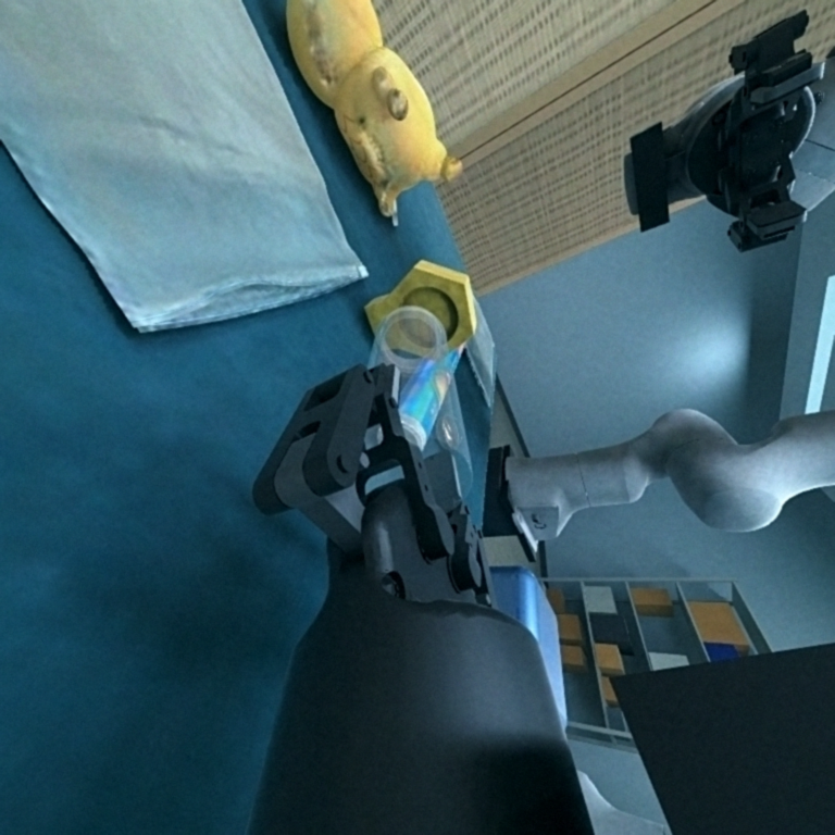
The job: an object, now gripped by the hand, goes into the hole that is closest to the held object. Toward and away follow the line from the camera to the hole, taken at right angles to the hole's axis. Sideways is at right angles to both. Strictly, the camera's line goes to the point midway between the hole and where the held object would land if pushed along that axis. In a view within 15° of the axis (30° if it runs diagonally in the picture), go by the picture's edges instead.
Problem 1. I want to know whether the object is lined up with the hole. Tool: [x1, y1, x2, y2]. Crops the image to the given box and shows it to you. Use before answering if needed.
[230, 160, 500, 430]
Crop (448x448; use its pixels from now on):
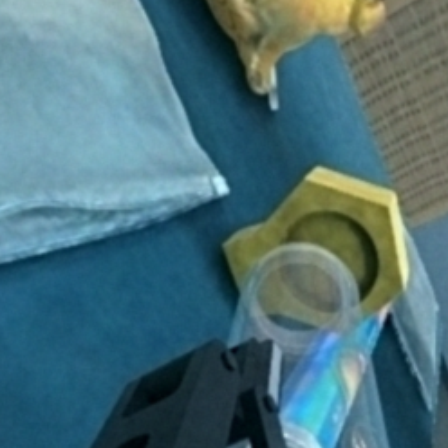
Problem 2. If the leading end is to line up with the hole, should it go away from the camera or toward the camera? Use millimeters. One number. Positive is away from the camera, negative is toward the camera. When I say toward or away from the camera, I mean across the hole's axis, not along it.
-19.9
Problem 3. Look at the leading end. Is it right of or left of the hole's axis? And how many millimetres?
left, 5.7 mm
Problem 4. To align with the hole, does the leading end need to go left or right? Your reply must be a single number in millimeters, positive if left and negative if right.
-5.7
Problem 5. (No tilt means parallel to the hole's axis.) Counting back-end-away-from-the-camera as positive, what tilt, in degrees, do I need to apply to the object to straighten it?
8 degrees
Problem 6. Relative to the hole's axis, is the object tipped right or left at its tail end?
right
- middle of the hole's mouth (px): (327, 264)
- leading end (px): (300, 290)
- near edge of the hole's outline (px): (354, 219)
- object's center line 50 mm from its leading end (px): (299, 327)
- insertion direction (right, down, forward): [0.23, -0.60, 0.76]
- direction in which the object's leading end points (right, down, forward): [-0.01, -0.61, 0.79]
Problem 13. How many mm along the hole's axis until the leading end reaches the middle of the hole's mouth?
Hard to tell at this size: probably 0 to 17 mm. A closer look would settle it.
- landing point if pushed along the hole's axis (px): (302, 285)
